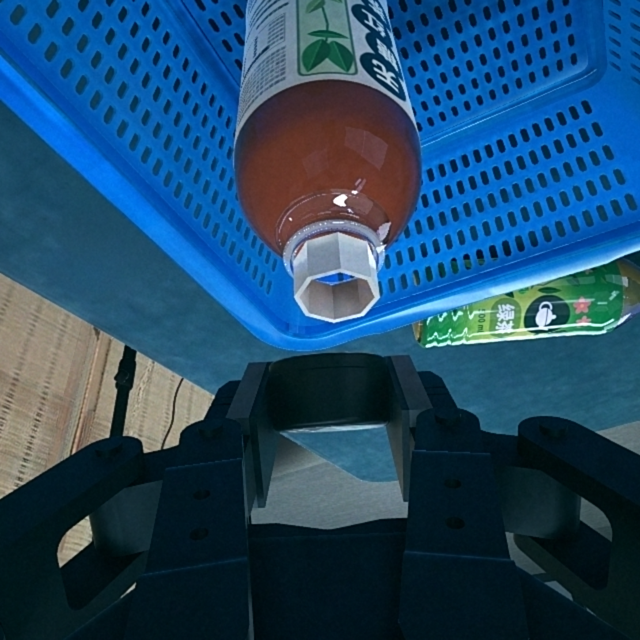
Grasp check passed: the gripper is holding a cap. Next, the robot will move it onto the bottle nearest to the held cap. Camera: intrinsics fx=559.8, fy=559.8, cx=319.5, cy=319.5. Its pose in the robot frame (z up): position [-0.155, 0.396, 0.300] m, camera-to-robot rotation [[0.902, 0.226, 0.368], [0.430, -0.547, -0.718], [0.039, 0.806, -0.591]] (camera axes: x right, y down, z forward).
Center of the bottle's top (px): (337, 297)
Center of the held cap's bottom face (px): (327, 362)
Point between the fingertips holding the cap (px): (330, 401)
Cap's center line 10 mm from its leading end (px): (330, 401)
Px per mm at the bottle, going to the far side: 2.1
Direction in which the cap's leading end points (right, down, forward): [-0.05, -0.97, 0.24]
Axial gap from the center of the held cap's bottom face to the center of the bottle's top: 25.4 mm
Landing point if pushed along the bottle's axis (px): (323, 287)
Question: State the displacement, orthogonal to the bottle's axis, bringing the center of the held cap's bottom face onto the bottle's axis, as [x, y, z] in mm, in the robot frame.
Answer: [5.7, -2.6, 0.0]
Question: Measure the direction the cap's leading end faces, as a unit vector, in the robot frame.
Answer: [-0.18, 0.33, -0.93]
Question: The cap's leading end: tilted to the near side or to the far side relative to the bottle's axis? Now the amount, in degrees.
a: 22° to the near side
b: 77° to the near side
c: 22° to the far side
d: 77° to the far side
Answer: a
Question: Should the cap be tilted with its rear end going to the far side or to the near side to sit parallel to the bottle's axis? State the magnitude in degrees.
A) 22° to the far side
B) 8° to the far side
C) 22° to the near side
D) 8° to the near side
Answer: C
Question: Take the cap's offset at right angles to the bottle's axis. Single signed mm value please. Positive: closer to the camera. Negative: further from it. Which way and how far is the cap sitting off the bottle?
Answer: 5.0
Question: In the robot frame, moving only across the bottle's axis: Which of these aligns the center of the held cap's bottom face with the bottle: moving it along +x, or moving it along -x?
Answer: +x
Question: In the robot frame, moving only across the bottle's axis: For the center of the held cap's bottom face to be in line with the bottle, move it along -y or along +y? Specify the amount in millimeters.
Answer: 2.6 mm -y
